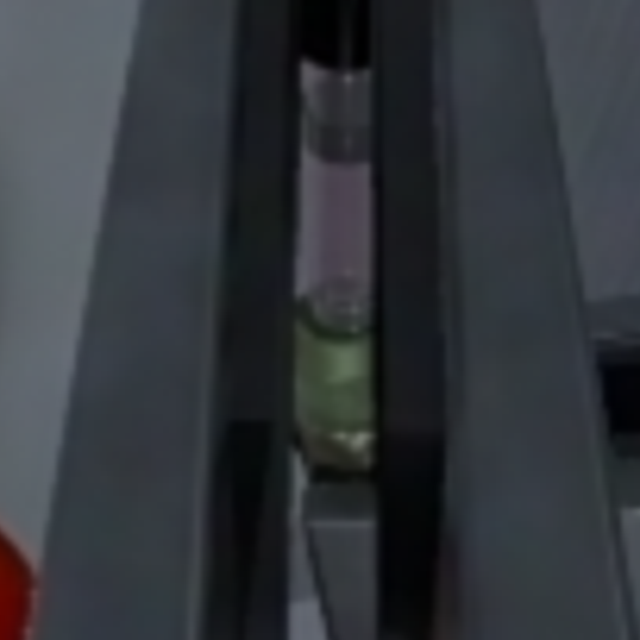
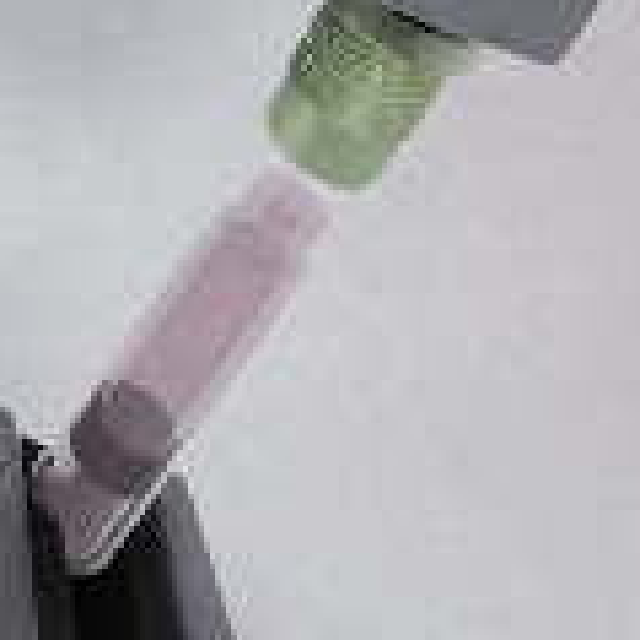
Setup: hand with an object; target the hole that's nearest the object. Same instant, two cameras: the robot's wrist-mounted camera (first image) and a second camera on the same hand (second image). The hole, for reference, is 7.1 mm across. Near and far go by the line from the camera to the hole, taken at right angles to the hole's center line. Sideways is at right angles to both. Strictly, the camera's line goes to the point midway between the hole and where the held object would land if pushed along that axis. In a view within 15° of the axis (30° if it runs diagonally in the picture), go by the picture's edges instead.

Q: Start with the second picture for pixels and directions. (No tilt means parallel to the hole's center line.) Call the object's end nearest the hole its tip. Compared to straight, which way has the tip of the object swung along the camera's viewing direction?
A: Away from the camera
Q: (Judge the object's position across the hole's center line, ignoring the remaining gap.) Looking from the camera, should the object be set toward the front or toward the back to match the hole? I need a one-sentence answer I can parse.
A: It should be set toward the back.
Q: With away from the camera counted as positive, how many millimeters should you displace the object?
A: 2.3 mm
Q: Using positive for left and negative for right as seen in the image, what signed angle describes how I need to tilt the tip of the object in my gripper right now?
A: 4°
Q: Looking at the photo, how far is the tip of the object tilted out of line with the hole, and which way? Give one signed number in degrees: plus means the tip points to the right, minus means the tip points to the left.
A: 4°
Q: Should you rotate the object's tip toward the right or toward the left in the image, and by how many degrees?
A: Toward the left, 4°
